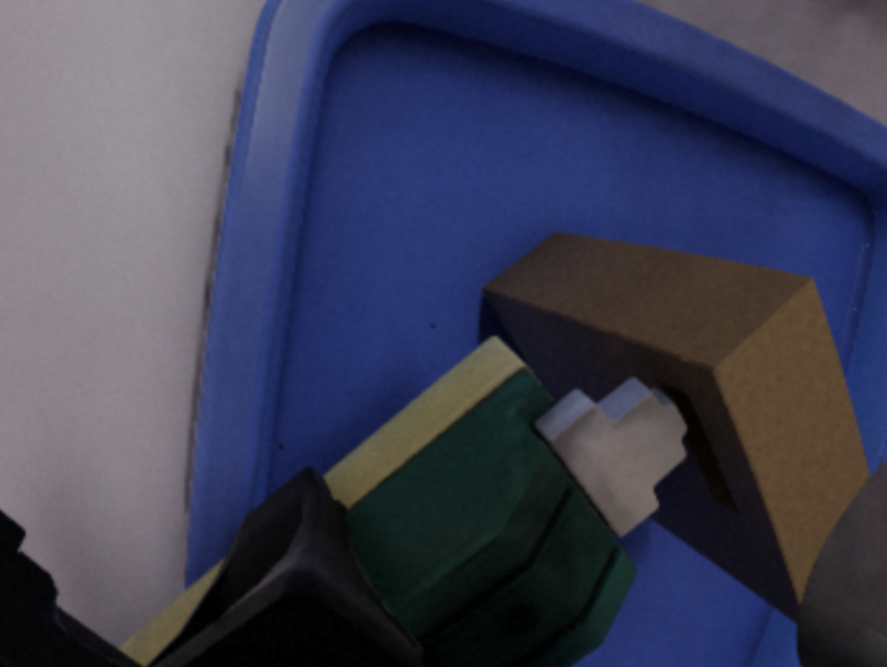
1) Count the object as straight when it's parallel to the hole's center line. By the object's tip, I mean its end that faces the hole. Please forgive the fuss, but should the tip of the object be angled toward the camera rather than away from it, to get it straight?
No
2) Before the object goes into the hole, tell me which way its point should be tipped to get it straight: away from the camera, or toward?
Away
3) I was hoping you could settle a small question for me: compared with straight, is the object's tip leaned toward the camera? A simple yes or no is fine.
Yes
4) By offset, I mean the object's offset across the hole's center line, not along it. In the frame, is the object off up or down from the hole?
up
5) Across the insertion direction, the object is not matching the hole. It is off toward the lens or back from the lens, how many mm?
Toward the lens, 11 mm.
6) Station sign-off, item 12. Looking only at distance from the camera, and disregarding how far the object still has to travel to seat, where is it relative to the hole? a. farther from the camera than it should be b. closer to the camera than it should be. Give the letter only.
b
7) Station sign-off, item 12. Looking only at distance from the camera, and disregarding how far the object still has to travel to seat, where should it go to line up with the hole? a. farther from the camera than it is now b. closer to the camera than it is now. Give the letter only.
a
